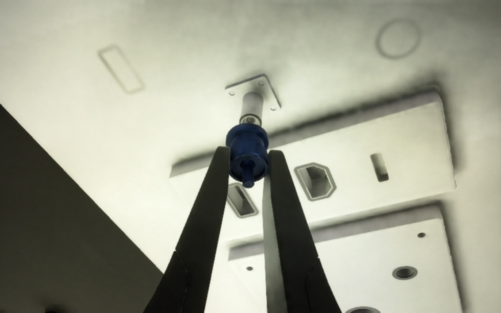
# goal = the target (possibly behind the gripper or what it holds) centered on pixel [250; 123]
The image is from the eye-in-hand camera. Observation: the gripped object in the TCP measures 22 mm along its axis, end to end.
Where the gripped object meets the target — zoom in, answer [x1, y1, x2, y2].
[170, 80, 320, 230]
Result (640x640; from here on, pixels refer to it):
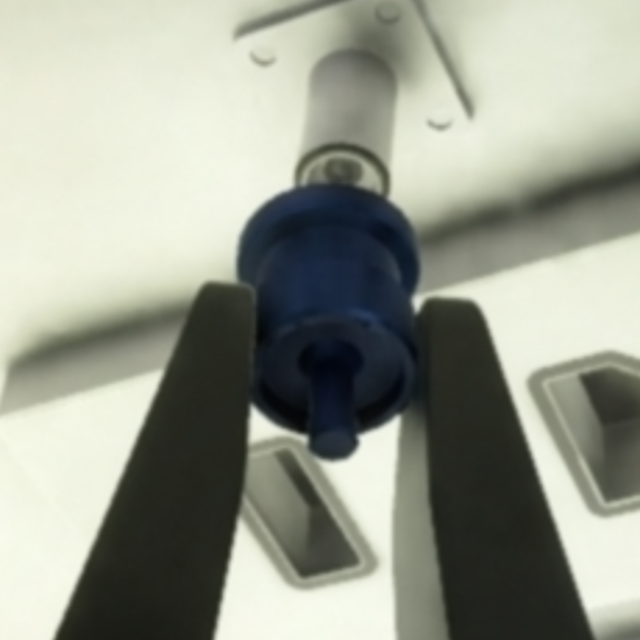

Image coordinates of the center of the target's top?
(341, 186)

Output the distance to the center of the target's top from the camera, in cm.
15.4 cm

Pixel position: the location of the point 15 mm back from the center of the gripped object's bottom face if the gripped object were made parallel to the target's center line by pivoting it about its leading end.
(312, 379)

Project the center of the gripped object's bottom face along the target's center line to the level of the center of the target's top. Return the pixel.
(338, 157)

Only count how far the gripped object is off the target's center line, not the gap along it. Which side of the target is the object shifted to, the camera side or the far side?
The camera side, 3 mm.

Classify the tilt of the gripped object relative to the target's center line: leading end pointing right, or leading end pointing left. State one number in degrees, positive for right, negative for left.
-5

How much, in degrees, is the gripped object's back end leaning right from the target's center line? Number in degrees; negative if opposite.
5

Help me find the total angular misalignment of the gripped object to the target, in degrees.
5
